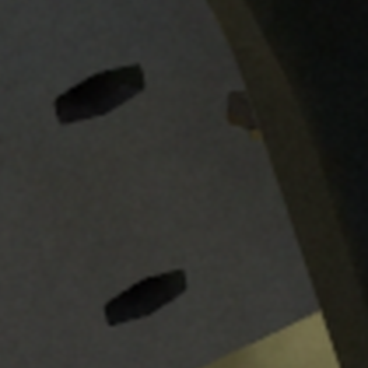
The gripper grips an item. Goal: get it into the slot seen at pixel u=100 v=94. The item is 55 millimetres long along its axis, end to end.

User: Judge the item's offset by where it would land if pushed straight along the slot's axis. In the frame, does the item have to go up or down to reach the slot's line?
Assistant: It has to go down in the frame.
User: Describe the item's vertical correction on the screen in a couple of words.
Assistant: Move it down
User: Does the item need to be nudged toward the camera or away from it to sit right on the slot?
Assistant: Toward it
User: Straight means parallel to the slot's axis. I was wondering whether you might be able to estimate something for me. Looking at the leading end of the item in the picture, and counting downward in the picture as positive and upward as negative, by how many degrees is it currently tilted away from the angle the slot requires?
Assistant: -10°
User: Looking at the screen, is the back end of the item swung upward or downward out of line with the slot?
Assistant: downward
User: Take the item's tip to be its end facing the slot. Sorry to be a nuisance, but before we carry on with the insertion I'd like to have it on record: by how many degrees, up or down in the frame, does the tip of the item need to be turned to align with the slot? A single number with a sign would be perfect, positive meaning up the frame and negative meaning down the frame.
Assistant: -10°
